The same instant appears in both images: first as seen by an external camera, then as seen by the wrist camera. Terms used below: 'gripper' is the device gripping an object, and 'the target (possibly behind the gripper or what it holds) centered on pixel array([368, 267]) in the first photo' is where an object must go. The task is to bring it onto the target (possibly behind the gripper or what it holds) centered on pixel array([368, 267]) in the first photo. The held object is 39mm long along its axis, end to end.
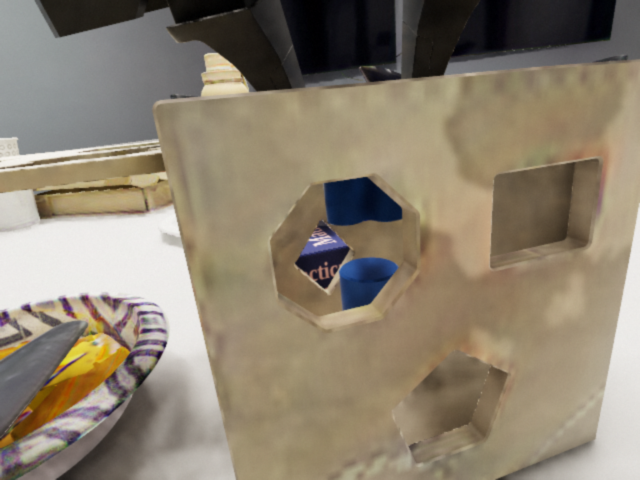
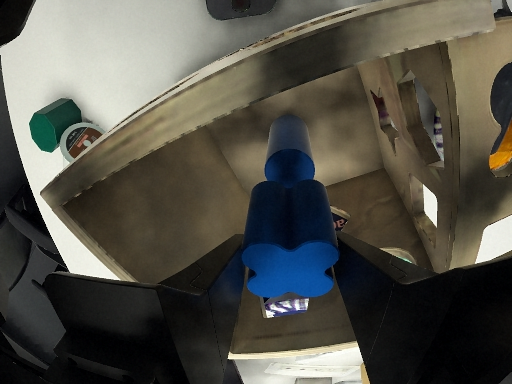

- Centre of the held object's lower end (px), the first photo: (365, 212)
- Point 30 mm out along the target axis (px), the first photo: (365, 207)
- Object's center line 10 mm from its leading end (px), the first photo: (364, 192)
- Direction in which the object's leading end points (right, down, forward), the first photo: [0.11, 0.94, 0.33]
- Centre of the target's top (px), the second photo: (289, 172)
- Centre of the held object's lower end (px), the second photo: (289, 210)
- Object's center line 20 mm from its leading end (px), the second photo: (289, 238)
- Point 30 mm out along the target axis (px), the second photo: (290, 206)
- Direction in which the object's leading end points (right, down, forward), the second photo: [0.09, -0.58, 0.81]
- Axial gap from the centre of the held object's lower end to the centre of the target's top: 26.0 mm
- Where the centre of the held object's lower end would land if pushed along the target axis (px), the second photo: (289, 180)
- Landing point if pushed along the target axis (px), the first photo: (368, 263)

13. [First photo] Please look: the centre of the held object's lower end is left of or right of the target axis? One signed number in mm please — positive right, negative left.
0.2

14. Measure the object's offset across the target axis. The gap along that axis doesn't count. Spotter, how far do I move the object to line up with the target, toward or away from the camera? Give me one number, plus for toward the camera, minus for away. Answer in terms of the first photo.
+5.9 mm

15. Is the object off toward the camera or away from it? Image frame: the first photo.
away

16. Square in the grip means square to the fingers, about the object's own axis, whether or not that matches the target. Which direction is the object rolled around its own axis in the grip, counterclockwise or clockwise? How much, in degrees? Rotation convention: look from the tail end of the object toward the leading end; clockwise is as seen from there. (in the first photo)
3 degrees counterclockwise

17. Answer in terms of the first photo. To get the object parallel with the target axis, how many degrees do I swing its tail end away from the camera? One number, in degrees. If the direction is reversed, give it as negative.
1

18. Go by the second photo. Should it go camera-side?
Yes.
